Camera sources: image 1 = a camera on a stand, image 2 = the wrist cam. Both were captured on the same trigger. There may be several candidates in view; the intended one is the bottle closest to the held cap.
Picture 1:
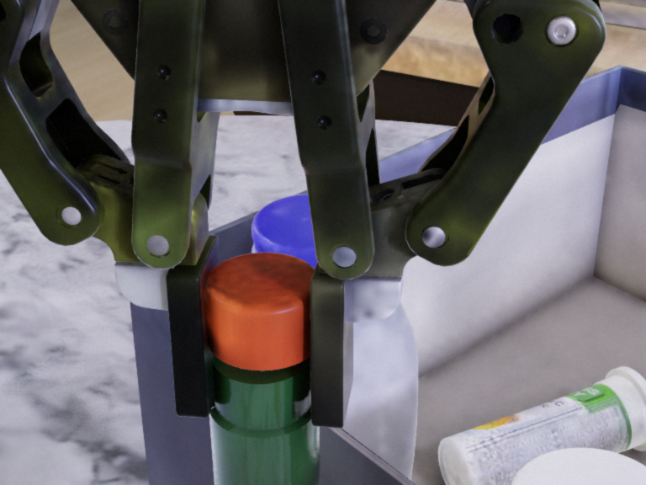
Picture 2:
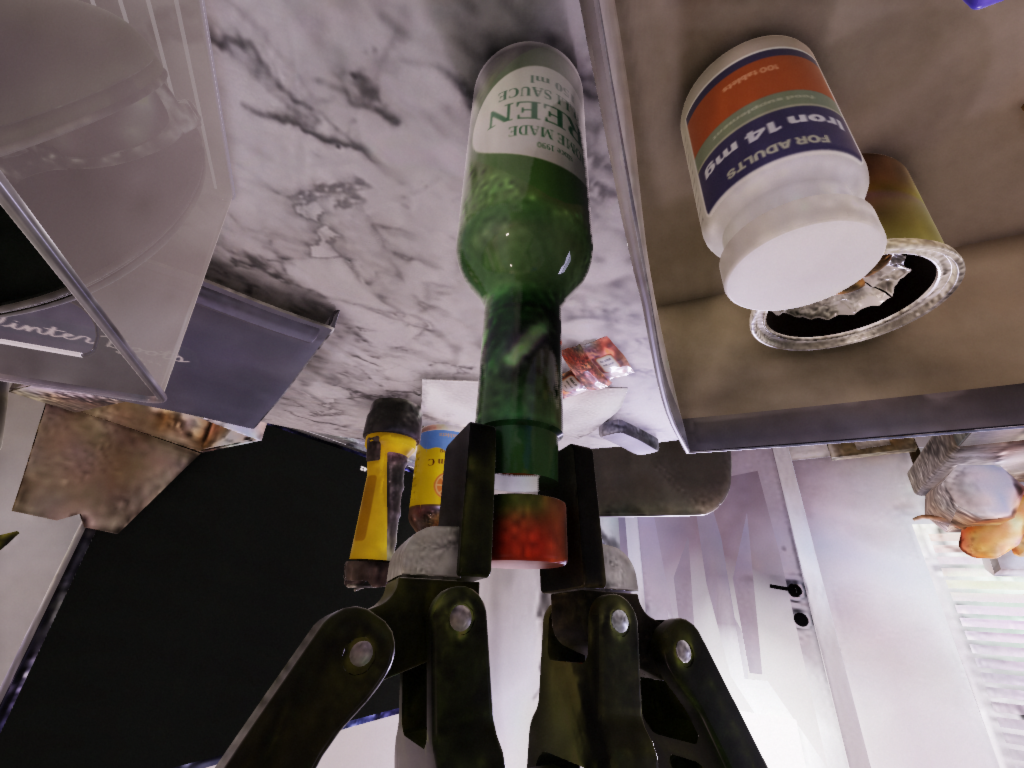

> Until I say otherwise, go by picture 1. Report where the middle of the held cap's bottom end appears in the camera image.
(264, 338)
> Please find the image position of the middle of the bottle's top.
(261, 353)
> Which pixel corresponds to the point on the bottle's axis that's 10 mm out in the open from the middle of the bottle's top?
(260, 317)
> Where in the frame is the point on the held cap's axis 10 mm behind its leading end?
(263, 299)
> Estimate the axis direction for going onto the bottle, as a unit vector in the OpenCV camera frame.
[0.01, 0.86, 0.52]
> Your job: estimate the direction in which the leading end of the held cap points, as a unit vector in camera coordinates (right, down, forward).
[0.01, 0.87, 0.48]
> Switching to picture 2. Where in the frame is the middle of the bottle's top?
(517, 483)
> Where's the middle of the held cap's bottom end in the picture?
(518, 504)
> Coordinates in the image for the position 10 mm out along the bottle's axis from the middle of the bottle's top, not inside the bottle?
(516, 521)
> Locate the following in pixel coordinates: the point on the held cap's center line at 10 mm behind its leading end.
(517, 543)
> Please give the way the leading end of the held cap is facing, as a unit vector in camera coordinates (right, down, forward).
[0.02, -0.88, 0.47]
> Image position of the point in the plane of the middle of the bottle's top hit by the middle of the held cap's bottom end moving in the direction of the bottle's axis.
(518, 484)
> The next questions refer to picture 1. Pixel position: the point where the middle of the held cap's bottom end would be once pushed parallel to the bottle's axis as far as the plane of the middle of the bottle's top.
(265, 357)
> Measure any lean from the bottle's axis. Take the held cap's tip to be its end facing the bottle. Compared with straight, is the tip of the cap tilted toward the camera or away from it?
The tip is tilted 2° toward the camera.
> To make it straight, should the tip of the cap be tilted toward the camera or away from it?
The tip should be tilted 2° away from the camera.
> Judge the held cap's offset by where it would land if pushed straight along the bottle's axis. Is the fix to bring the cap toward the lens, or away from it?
Away from the lens, 1 mm.
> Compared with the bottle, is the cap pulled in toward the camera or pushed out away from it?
Pulled in
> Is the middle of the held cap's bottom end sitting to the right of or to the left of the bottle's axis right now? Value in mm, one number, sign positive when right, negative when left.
1
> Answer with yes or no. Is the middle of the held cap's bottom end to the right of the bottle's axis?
yes
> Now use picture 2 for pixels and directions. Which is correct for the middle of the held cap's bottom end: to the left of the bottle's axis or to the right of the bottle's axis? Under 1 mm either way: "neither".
neither
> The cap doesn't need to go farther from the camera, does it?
No, it doesn't.
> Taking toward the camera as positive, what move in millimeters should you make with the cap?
2 mm
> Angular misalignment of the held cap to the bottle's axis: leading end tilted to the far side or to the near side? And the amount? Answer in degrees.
2° to the far side
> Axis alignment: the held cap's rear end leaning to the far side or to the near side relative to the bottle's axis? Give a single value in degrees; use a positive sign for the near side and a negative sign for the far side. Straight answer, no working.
2
